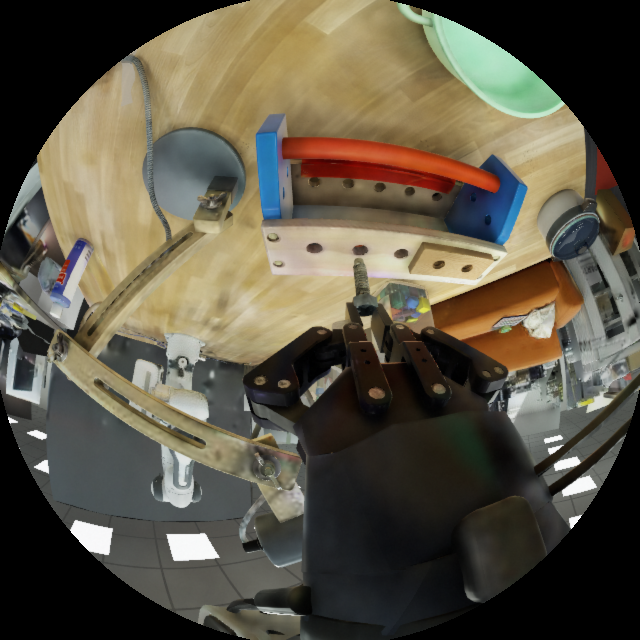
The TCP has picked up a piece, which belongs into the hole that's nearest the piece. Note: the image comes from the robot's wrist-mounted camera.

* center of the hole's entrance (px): [359, 250]
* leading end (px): [358, 260]
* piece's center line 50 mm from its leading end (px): [364, 309]
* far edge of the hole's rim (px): [360, 255]
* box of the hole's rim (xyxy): [352, 245, 367, 255]
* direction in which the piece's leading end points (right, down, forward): [0.00, -0.88, 0.47]
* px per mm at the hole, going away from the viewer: 0.7
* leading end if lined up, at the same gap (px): [361, 260]
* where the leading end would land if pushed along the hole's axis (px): [357, 250]

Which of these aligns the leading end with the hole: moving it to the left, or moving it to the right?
right

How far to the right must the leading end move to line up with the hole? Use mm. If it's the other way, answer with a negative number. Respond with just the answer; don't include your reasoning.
2.3

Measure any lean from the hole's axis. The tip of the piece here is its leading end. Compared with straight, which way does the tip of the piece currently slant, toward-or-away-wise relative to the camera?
Away from the camera
